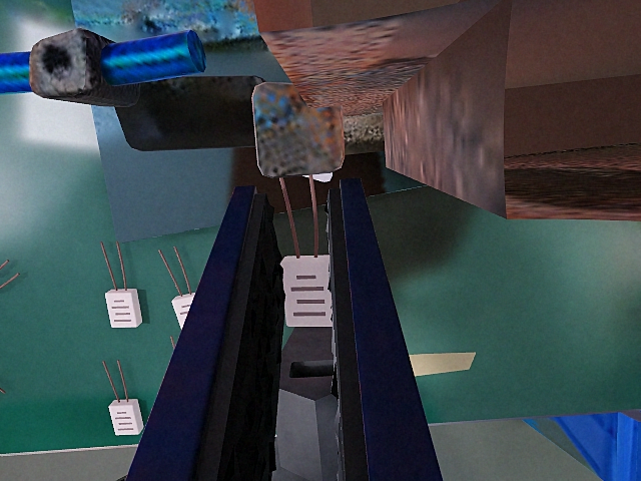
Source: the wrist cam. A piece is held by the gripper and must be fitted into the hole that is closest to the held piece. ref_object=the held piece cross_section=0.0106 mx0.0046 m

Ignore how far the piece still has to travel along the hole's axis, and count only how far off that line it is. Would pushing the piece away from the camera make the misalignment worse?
No
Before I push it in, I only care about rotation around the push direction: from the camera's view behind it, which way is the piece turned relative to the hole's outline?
Clockwise
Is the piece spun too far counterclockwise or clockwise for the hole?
Clockwise
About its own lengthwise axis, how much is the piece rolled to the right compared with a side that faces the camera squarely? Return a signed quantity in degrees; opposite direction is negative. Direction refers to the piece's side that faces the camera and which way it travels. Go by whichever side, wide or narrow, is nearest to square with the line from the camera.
-11
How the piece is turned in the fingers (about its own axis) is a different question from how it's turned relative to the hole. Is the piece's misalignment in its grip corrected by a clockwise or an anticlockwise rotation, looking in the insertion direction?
Anticlockwise
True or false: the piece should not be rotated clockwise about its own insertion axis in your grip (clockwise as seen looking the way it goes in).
True
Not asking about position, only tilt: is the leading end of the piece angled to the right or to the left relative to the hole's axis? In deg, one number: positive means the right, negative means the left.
0
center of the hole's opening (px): [316, 368]
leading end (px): [312, 322]
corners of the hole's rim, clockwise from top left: [291, 361], [343, 359], [344, 375], [288, 378]
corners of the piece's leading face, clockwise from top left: [290, 317], [337, 317], [335, 327], [286, 327]
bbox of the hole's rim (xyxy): [288, 359, 344, 378]
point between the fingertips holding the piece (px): [304, 241]
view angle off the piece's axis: 63°
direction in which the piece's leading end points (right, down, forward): [0.07, 0.96, 0.26]
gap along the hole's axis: 12.5 mm
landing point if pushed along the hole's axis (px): [317, 373]
